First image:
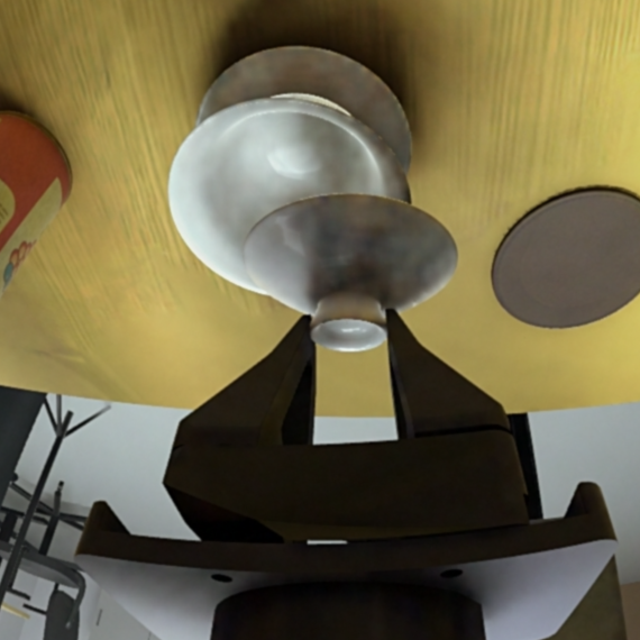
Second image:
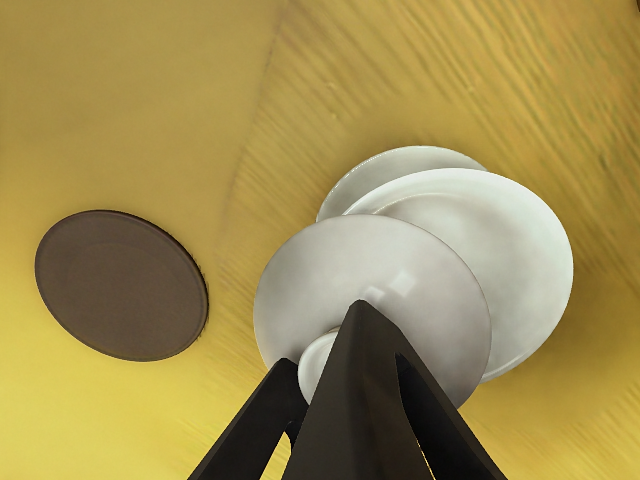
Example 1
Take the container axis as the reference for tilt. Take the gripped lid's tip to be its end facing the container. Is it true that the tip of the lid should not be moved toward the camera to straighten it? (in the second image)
No
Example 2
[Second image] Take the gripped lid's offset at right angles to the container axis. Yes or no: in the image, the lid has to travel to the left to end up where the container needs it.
No
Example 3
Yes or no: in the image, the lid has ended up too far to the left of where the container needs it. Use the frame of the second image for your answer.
Yes
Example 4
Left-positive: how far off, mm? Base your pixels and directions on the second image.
25.7 mm
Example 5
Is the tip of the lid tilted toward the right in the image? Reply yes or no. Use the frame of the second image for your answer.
yes
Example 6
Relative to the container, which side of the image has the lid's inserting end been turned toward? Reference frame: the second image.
Right
